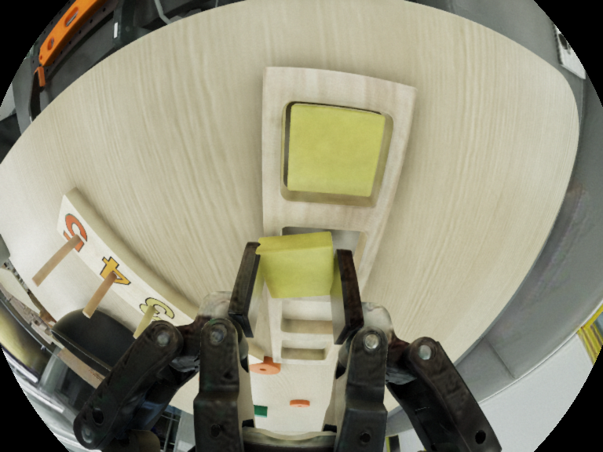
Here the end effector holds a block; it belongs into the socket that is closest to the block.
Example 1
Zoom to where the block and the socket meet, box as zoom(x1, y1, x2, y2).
zoom(170, 60, 440, 330)
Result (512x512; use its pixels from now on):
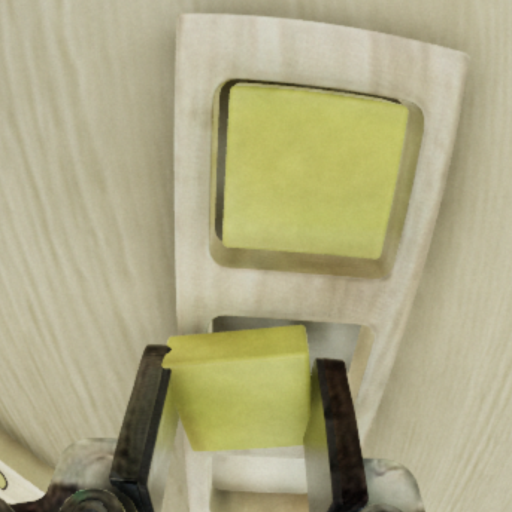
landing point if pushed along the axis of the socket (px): x=244, y=375

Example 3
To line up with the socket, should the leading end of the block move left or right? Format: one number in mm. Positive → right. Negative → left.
10.2

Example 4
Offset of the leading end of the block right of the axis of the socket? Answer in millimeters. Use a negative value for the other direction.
-10.2
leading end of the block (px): x=244, y=378

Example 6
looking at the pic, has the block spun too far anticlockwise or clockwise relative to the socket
anticlockwise

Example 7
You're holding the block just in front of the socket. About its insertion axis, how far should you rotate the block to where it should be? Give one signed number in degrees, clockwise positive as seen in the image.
+12°
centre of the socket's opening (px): x=285, y=383
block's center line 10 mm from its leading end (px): x=243, y=408

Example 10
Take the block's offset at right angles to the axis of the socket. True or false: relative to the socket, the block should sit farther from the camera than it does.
True
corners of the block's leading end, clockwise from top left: x=167, y=334, x=305, y=322, x=310, y=414, x=196, y=422
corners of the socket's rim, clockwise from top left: x=207, y=314, x=379, y=325, x=344, y=434, x=206, y=428

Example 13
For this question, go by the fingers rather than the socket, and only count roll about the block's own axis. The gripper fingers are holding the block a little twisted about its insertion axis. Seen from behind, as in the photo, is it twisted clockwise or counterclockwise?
Counterclockwise

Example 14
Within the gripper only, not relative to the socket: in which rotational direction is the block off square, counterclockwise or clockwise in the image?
Counterclockwise

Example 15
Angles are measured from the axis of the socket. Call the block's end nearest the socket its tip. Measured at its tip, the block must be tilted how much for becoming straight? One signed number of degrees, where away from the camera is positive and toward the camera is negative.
+3°

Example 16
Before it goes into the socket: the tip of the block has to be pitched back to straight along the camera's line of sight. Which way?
Away from the lens
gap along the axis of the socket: 1.0 mm
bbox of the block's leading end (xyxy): [167, 322, 310, 422]
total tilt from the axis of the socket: 3°
